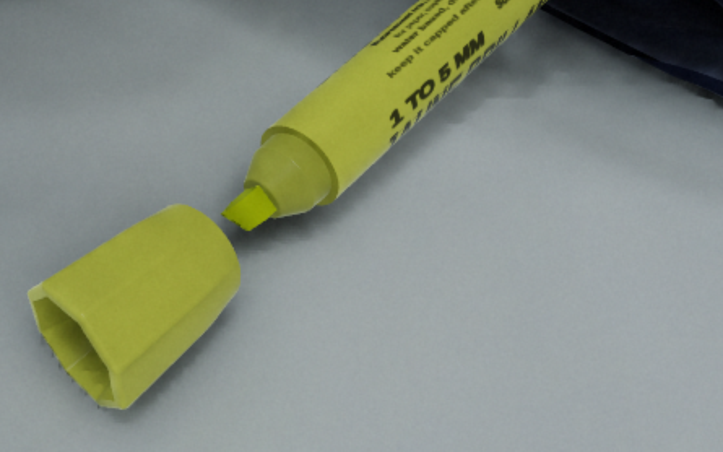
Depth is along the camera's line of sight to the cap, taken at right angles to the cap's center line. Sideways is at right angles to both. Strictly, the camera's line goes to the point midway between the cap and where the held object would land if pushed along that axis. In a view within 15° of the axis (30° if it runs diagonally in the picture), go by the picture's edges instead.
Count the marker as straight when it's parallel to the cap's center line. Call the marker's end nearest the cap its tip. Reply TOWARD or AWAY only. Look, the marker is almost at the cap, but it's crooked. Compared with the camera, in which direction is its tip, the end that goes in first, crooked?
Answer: AWAY

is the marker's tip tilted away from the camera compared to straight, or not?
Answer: yes

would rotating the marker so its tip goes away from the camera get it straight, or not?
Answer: no

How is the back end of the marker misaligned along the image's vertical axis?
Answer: Tilted up

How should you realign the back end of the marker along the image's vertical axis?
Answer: Tilt it down
